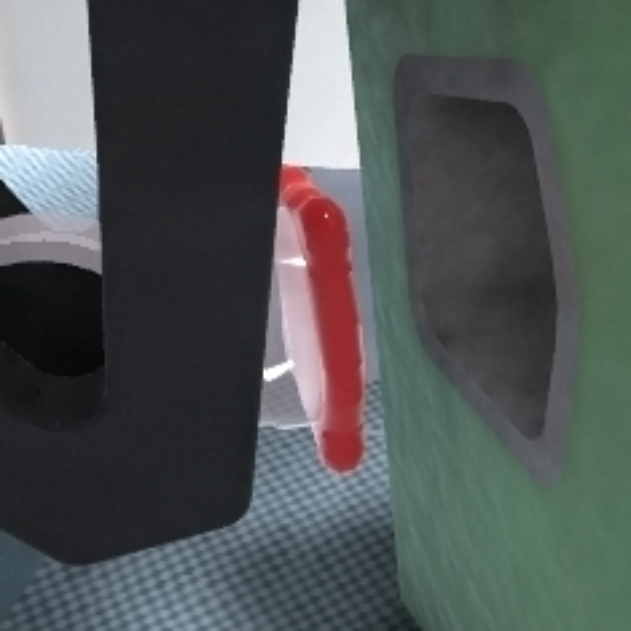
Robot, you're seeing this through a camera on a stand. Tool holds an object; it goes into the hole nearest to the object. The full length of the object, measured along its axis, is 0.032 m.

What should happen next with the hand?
Swing the object's rear end 3.9 degrees toward the bottom of the picture and 6.6 degrees toward the viewer, pivoting on its leading end. Then slide it straight in.

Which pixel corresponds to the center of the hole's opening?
(478, 253)

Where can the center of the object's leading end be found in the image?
(339, 307)

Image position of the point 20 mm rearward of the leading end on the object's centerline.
(73, 349)

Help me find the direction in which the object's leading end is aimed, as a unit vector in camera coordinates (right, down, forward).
[0.96, -0.15, 0.22]

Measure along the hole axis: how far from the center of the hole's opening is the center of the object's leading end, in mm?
12.6 mm

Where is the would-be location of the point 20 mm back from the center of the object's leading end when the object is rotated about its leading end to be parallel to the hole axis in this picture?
(77, 367)

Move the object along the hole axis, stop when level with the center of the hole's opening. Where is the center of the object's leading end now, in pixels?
(486, 272)
